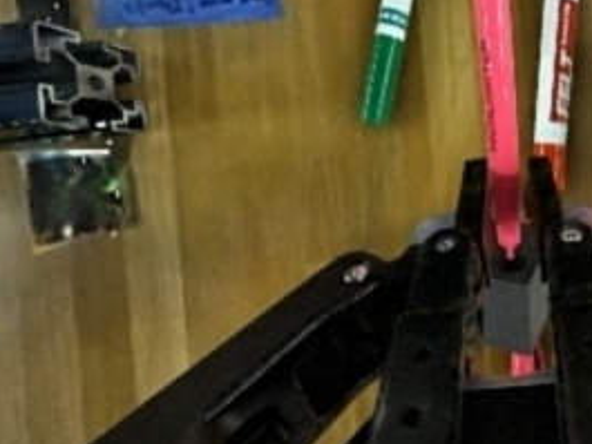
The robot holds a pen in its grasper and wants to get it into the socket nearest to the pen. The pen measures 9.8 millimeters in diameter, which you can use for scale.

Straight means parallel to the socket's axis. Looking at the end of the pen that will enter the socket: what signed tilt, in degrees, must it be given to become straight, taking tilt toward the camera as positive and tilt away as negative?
9°
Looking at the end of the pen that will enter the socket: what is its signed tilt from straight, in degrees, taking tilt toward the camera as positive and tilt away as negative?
-9°
